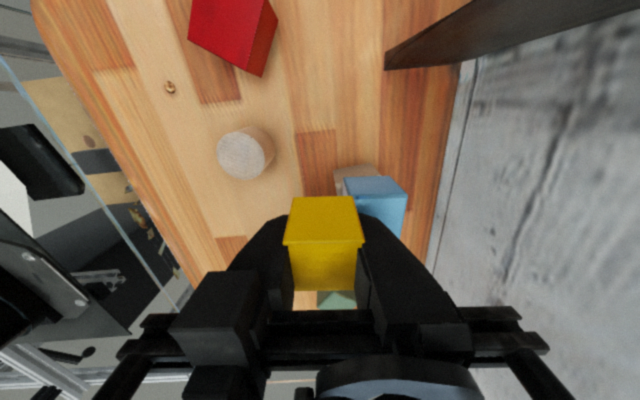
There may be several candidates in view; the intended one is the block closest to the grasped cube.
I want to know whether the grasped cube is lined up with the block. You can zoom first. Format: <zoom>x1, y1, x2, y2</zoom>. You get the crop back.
<zoom>140, 10, 470, 340</zoom>
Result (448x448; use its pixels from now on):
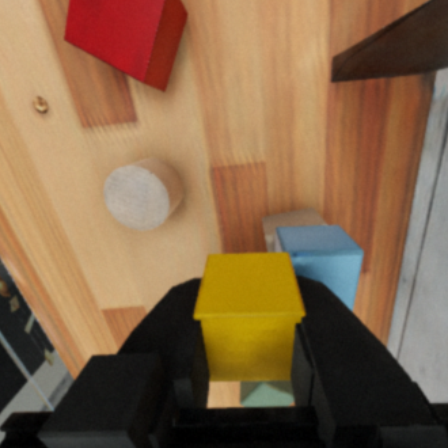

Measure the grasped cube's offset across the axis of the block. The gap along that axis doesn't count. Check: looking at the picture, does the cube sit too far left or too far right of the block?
Too far left

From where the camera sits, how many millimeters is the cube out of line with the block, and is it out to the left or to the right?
23.0 mm, to the left

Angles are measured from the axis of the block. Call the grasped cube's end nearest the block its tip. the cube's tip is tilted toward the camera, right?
yes

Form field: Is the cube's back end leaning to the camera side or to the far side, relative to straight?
The back end leans 5° to the far side.

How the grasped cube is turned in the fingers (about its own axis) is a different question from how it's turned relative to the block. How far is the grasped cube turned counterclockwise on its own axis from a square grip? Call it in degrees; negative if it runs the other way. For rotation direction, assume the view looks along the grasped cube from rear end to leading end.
0

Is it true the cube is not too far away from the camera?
Yes
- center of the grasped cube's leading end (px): x=248, y=284
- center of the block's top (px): x=317, y=318
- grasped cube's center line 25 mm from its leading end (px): x=249, y=338
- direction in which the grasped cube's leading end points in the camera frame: [0.00, -0.53, 0.85]
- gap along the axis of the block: 3.4 mm
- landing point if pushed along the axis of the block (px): x=248, y=279
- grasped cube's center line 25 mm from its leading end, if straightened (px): x=249, y=332
